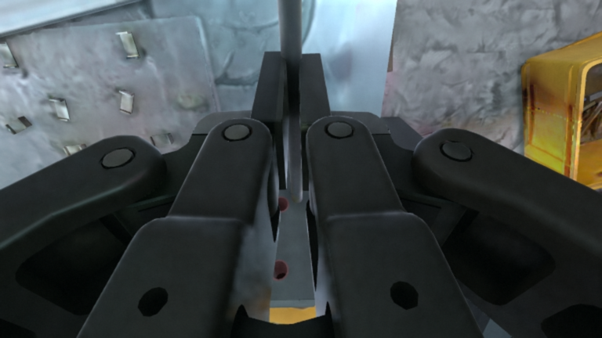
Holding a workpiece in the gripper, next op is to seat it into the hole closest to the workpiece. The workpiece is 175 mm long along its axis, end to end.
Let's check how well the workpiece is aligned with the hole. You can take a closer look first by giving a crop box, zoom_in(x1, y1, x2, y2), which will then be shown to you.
zoom_in(230, 140, 330, 240)
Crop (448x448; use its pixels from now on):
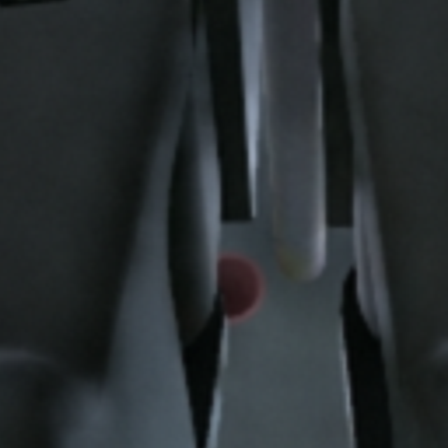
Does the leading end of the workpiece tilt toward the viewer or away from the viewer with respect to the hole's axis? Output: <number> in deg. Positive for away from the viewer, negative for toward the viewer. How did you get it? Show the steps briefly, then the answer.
If it were straight, the workpiece would be seen about 27° from end-on
It's seen about 28° from end-on
Its tail end leans 28 - 27 = 1° away from the viewer, so its leading end points toward the viewer
Answer: -1
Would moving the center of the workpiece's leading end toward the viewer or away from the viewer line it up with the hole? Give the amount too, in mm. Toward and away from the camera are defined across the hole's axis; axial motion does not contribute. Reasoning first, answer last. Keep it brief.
Leading end at (300,262), hole at (226,287)
Gap along the axis ≈ 0.5 mm
Pushed straight in, it lands at (301,264)
Its miss has a component of 14.2 px away from the viewer
Scale that way ≈ 7.17 px/mm
Offset = 14.2 / 7.17 = 2.0 mm
Answer: toward, 2.0 mm
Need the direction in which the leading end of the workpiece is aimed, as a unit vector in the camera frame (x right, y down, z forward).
[0.01, 0.56, 0.83]
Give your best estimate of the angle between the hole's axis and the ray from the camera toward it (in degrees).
26°
